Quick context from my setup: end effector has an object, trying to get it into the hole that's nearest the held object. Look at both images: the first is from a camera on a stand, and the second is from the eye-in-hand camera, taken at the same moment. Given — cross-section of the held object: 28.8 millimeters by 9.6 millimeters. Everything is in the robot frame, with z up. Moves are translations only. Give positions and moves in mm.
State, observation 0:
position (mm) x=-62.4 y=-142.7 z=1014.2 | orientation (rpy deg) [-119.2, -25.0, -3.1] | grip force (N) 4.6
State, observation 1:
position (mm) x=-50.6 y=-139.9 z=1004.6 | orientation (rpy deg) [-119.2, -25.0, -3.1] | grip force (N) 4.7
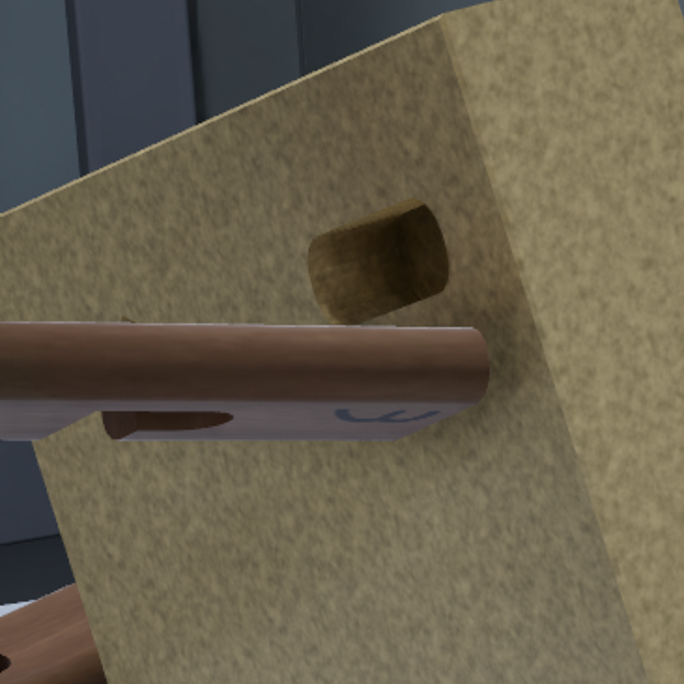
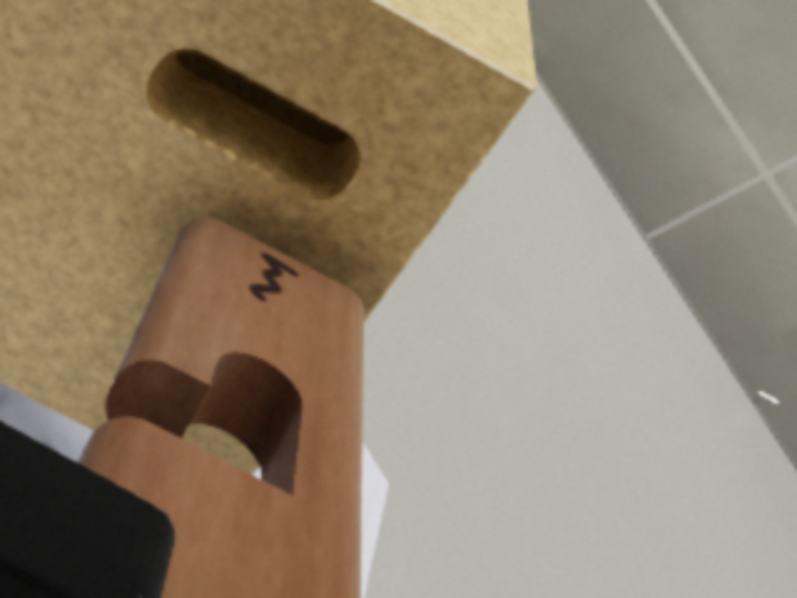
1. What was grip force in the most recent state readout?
4.7 N
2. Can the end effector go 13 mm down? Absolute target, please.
x=-50.6 y=-139.9 z=991.6
